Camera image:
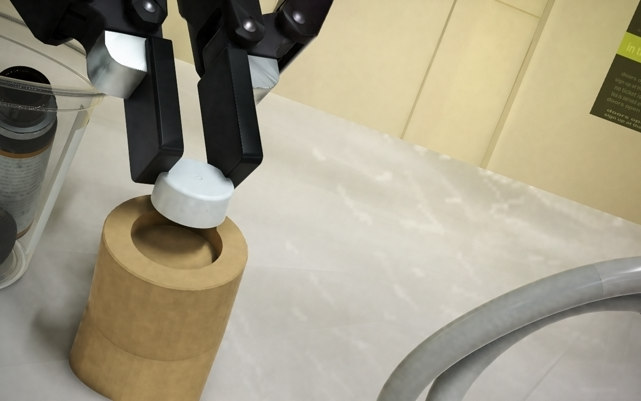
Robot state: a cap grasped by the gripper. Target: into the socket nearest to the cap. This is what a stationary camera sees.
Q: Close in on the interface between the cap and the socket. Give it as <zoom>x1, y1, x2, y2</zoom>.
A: <zoom>90, 80, 290, 280</zoom>
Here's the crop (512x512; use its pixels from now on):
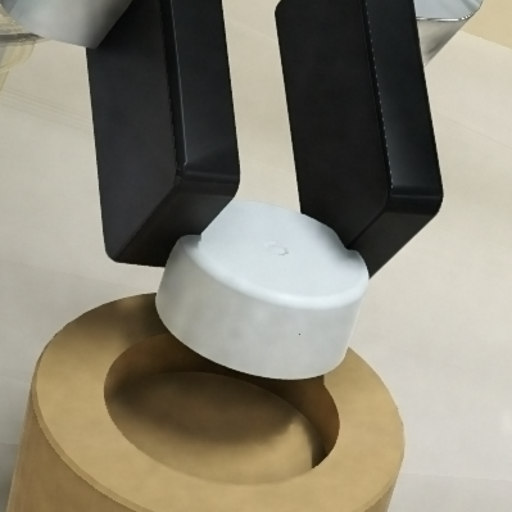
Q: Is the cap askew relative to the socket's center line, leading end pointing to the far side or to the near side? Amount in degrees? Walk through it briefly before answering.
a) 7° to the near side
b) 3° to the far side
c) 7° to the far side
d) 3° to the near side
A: Leading end at (251, 323)
10 mm back along its center line: (276, 248)
If it were straight, that would be at (269, 252)
The difference has a component of 6.6 px to the far side
At about 5.22 px/mm, that's 6.6 / 5.22 = 1.3 mm
Its tail end leans asin(1.3 / 10) = 7° that way, so its leading end points to the near side
Answer: a
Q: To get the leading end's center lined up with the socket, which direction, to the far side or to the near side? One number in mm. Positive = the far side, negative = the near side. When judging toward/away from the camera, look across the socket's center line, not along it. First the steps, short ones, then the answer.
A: Leading end at (251, 323), socket at (223, 405)
Gap along the axis ≈ 5.4 mm
Pushed straight in, it lands at (241, 361)
Its miss has a component of 46.8 px to the far side
Scale that way ≈ 5.54 px/mm
Offset = 46.8 / 5.54 = 8.4 mm
Answer: -8.4
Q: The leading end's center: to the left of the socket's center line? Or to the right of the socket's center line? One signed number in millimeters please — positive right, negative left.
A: +0.8
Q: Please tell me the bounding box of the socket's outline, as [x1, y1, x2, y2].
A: [103, 330, 338, 484]
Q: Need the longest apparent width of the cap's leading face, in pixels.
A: 197 px
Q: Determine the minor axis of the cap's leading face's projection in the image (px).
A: 95 px
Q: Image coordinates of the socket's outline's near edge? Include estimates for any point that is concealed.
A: (203, 479)
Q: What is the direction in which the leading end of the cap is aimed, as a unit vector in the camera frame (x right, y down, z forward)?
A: [-0.34, 0.83, 0.44]
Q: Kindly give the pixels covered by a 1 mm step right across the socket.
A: 9.2
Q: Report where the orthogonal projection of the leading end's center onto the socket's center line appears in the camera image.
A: (232, 366)
